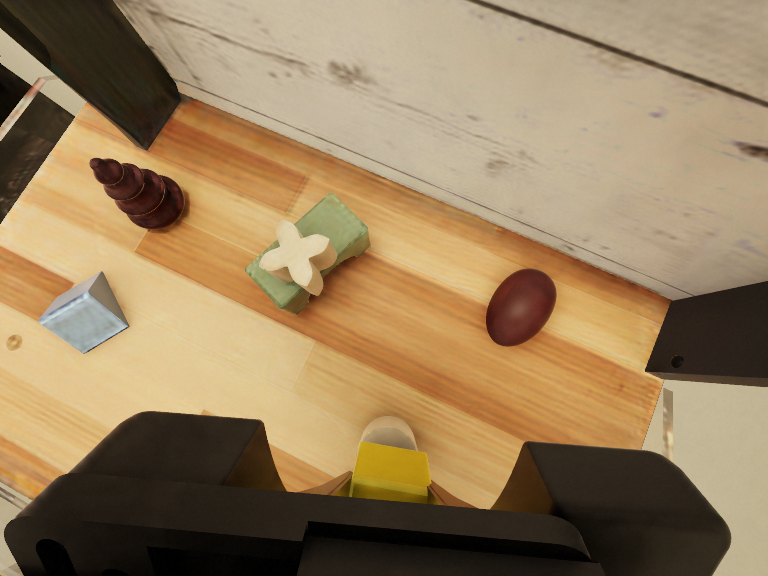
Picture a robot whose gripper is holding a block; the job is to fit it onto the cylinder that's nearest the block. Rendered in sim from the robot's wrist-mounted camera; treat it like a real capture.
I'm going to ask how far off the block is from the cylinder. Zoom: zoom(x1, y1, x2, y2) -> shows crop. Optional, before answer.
zoom(260, 380, 450, 570)
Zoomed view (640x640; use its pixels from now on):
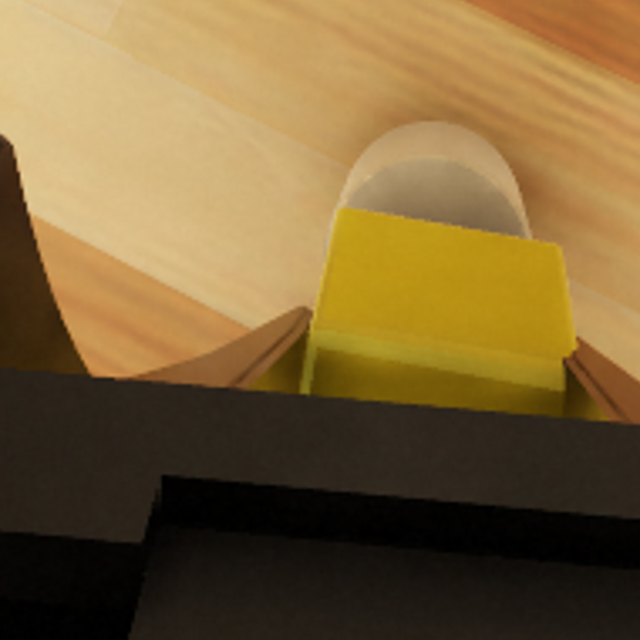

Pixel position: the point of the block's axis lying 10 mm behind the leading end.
(429, 377)

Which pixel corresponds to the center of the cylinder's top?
(428, 267)

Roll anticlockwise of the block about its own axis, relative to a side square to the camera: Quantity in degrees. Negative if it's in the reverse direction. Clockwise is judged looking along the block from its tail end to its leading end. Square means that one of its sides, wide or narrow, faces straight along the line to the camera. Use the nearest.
-7

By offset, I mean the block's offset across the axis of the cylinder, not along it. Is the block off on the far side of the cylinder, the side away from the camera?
Yes

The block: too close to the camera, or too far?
Too far

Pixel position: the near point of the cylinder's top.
(434, 153)

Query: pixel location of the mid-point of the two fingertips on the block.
(421, 348)

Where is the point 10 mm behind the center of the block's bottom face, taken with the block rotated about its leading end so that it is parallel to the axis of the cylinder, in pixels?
(431, 358)

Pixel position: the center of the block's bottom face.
(432, 331)

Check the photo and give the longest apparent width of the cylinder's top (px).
230

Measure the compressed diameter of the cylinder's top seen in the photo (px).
214

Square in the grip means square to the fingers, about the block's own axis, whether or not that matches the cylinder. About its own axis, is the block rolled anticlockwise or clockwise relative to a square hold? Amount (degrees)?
6 deg clockwise

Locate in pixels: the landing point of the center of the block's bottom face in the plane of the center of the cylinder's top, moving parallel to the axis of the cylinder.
(432, 317)

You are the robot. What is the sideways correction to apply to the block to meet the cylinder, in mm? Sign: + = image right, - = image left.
-0.9 mm

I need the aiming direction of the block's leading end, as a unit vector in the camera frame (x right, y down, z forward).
[0.04, -0.02, 1.00]

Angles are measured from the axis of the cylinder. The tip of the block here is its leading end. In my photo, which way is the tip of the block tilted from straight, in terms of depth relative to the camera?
Toward the camera
